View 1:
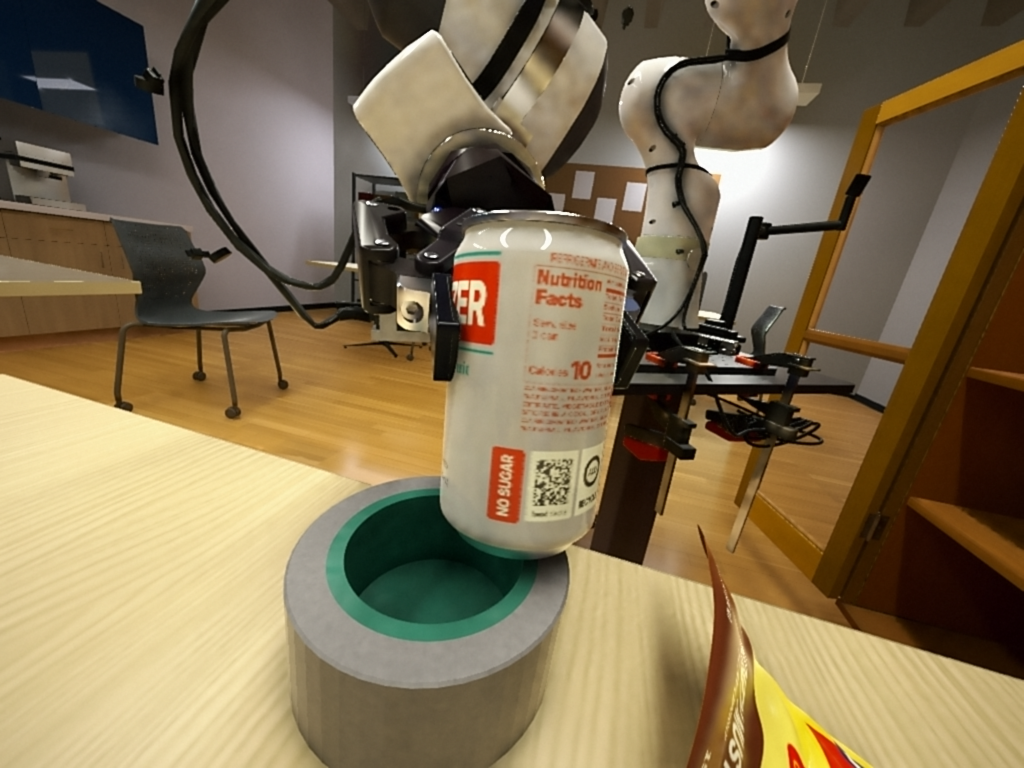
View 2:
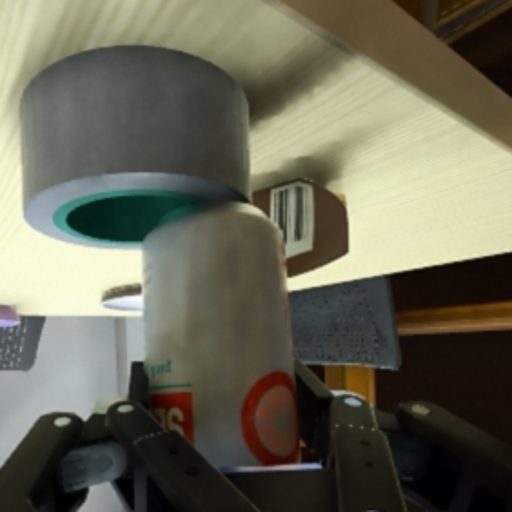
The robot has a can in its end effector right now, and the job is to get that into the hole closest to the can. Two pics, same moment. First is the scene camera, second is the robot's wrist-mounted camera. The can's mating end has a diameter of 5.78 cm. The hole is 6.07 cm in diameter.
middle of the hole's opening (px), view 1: (438, 545)
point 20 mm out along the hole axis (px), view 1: (442, 496)
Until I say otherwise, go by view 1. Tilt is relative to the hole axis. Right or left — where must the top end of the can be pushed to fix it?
It must be pushed to the right.
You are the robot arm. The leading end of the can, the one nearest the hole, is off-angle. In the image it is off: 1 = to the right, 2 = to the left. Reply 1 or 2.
1
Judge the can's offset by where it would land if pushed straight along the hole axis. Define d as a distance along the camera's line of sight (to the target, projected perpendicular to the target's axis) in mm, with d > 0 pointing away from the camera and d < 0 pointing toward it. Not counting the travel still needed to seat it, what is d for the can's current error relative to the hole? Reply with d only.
12
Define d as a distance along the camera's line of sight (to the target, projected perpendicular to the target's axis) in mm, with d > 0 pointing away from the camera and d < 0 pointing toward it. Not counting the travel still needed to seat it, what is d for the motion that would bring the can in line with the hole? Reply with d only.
-12
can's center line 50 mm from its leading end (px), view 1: (527, 394)
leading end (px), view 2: (210, 227)
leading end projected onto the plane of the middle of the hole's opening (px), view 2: (209, 217)
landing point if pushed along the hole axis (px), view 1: (514, 531)
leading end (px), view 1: (515, 522)
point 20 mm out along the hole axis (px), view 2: (141, 269)
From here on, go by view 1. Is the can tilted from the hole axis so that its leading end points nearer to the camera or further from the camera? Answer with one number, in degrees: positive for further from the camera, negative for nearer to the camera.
-7
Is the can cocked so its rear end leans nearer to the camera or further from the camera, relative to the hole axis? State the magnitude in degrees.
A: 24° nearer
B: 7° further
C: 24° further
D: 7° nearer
B
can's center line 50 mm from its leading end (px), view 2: (216, 347)
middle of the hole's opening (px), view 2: (139, 222)
